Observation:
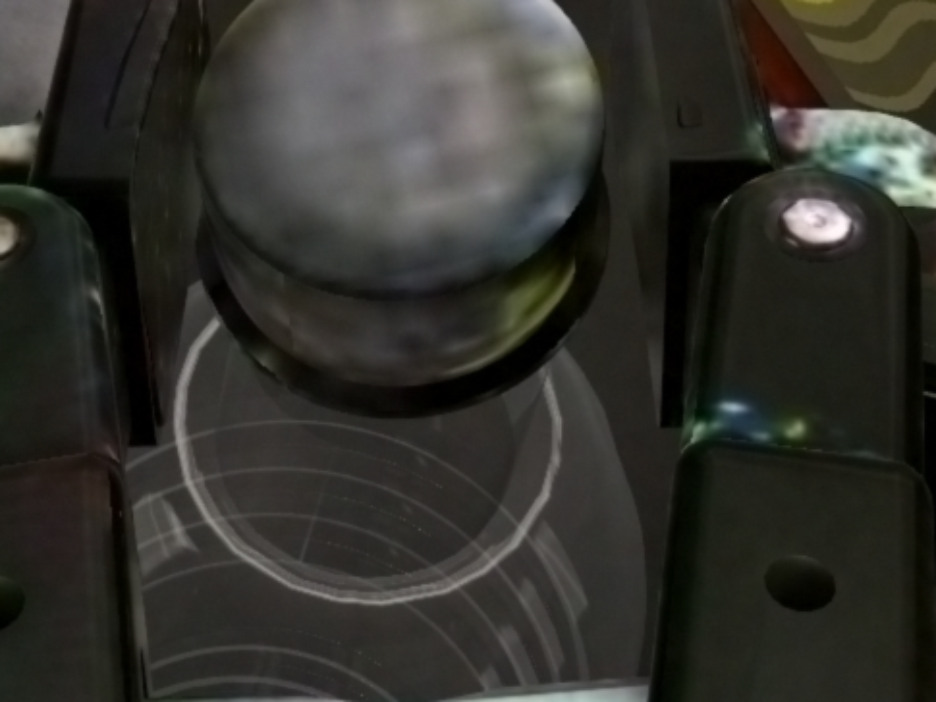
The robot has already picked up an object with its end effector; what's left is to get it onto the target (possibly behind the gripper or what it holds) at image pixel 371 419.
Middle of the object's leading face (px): (404, 226)
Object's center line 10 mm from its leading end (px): (400, 163)
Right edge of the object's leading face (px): (608, 263)
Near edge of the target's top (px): (321, 622)
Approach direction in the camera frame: [-0.19, 0.70, 0.69]
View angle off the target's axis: 32.0°
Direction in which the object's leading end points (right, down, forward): [-0.02, 0.59, 0.80]
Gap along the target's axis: 22.6 mm
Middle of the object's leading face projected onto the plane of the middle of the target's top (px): (365, 383)
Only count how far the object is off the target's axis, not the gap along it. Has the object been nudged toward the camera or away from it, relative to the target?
Away from it
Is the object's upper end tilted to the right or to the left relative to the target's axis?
Left
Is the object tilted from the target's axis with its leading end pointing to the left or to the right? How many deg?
8.1° right
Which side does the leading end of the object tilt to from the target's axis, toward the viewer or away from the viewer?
Away
